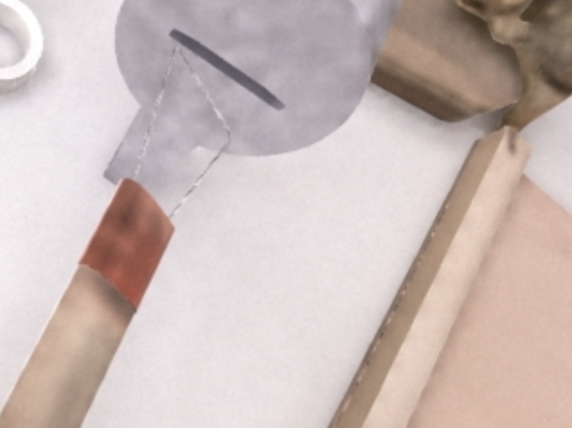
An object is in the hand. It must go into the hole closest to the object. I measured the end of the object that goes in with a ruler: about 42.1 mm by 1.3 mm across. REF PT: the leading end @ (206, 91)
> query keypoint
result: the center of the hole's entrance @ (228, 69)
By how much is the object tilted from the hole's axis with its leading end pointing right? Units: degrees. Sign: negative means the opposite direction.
0
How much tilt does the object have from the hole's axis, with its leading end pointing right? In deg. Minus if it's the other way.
0
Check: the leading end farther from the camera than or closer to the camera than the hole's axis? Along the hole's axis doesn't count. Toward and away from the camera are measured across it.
Farther
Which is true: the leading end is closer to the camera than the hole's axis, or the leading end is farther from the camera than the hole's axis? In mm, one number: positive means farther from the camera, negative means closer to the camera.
9.5
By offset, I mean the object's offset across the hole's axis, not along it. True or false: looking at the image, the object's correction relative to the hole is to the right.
True
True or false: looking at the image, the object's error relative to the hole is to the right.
False
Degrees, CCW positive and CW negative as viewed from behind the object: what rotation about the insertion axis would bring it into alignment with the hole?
29°
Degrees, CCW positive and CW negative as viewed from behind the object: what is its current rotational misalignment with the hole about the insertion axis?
-29°
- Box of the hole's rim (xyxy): [170, 31, 283, 109]
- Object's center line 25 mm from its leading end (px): (178, 148)
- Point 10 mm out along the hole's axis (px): (217, 92)
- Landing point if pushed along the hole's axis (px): (209, 86)
